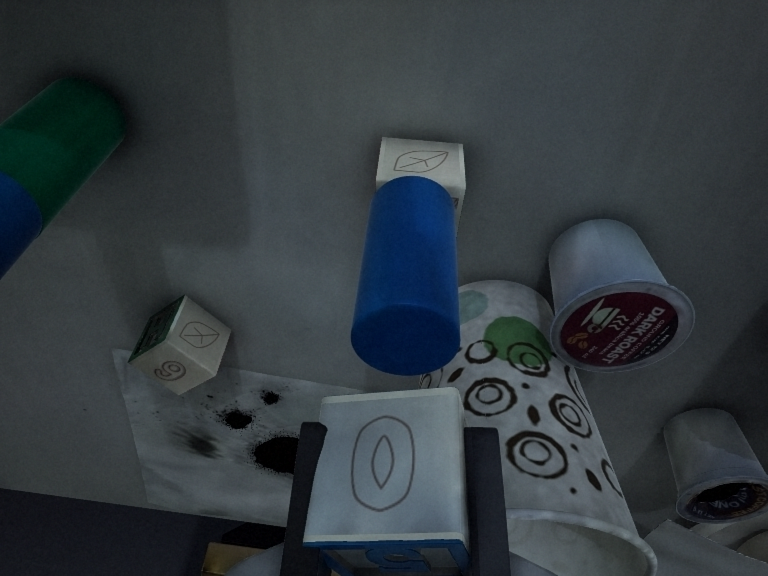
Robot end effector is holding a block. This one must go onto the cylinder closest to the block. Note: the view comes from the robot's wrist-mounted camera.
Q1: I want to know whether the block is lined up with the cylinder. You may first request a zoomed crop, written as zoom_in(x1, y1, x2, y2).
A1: zoom_in(160, 146, 590, 576)
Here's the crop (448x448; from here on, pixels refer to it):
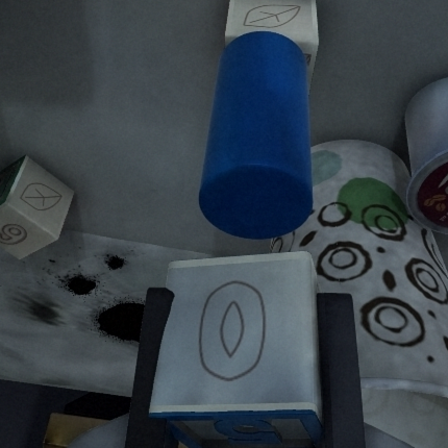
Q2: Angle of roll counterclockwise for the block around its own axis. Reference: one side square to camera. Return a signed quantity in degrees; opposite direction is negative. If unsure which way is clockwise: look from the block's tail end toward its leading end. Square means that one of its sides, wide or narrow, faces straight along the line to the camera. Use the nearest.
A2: 13.1
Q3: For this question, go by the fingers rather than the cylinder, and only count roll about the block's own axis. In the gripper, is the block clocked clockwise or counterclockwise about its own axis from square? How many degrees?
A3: counterclockwise, 12.0°
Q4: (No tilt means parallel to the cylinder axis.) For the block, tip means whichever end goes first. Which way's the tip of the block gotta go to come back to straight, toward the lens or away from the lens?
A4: Away
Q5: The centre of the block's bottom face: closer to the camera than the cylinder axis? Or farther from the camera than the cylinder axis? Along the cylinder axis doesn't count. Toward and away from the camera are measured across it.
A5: closer
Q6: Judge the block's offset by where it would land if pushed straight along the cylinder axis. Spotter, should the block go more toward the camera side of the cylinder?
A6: No
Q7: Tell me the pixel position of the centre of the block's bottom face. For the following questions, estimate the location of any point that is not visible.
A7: (252, 287)
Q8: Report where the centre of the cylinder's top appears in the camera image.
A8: (255, 204)
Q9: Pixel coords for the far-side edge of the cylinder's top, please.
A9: (253, 240)
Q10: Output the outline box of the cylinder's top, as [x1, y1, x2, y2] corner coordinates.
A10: [197, 164, 313, 240]
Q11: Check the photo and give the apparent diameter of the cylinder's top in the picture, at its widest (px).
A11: 116 px
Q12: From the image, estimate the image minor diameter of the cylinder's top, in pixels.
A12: 75 px
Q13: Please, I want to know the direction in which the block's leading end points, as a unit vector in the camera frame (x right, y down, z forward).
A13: [0.05, -0.78, 0.62]
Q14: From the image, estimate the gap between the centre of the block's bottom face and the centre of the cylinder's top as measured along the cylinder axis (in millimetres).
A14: 26.4 mm
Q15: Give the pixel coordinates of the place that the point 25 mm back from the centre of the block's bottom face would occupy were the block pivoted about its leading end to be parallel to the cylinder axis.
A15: (246, 403)
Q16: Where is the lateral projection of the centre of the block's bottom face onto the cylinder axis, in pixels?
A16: (250, 295)
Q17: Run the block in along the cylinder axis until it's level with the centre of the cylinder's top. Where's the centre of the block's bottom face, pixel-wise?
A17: (256, 197)
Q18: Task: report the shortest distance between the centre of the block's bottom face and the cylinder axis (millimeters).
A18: 2.9 mm
